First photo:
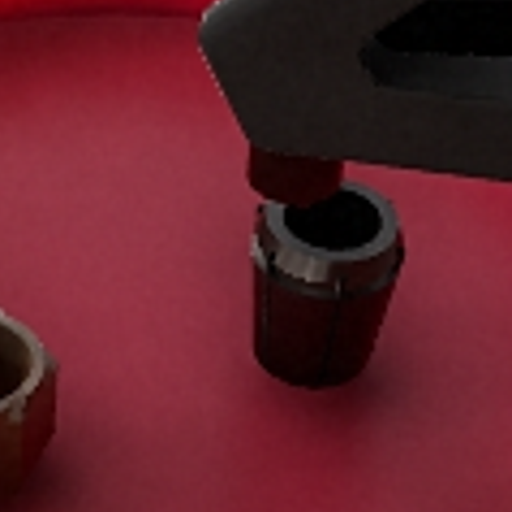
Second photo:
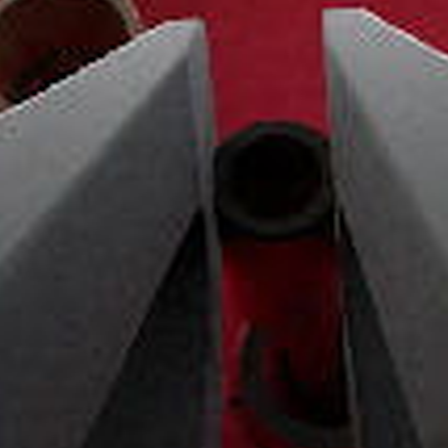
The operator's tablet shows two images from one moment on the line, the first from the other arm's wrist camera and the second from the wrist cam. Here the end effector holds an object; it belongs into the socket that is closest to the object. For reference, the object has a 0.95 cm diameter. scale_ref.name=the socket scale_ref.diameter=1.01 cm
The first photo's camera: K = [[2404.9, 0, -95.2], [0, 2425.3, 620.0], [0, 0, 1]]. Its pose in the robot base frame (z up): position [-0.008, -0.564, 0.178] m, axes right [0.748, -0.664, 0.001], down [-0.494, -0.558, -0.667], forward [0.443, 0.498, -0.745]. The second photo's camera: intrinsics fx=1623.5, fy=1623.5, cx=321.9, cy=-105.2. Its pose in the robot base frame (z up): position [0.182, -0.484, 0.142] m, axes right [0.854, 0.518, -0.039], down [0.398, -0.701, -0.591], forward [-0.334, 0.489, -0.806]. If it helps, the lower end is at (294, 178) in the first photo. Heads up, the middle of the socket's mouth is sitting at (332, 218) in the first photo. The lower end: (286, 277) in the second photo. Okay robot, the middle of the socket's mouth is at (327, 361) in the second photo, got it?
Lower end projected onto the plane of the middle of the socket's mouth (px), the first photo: (287, 227)
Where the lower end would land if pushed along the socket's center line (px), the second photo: (291, 309)
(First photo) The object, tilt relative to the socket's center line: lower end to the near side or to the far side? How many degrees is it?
0°
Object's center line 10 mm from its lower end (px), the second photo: (278, 212)
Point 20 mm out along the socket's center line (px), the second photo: (317, 253)
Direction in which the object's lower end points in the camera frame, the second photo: [0.04, 0.64, 0.77]
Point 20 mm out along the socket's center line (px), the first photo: (359, 53)
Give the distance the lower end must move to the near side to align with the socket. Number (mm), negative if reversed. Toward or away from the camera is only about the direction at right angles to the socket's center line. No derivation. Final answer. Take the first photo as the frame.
-2.5
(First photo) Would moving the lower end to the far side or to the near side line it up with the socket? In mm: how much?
2.5 mm to the far side
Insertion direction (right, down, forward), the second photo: [0.04, 0.59, 0.81]
